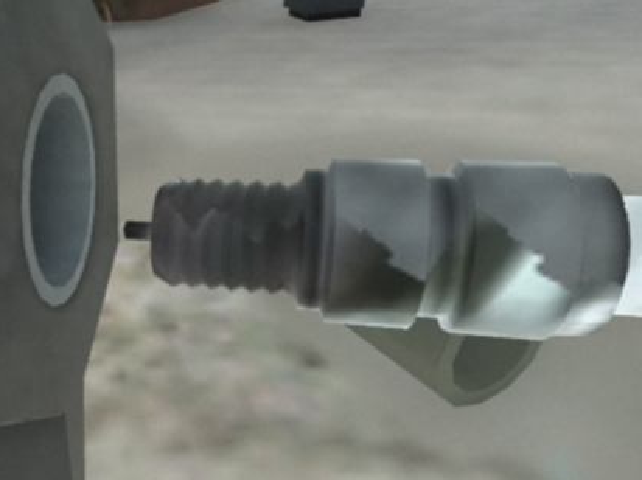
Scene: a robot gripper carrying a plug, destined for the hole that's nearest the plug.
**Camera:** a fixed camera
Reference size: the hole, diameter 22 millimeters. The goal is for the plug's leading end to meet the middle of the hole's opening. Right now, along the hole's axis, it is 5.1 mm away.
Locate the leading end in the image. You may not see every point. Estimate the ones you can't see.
(122, 229)
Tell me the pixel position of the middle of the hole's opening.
(64, 191)
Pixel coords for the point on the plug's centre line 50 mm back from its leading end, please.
(604, 255)
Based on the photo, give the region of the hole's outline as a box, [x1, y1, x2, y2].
[29, 92, 91, 288]
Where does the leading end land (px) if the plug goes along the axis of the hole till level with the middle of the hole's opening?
(83, 227)
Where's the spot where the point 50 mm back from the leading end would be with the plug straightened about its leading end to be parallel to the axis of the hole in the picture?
(605, 253)
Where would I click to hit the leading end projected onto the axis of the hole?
(107, 193)
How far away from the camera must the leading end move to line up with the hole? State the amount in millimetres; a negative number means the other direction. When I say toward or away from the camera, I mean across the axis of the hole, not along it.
-8.2
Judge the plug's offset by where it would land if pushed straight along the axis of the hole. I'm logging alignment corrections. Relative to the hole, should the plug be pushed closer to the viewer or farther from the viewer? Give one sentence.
It should be pushed closer to the viewer.
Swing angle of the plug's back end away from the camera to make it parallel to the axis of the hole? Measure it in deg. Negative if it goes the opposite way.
0
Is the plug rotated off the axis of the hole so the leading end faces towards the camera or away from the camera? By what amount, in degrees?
0°
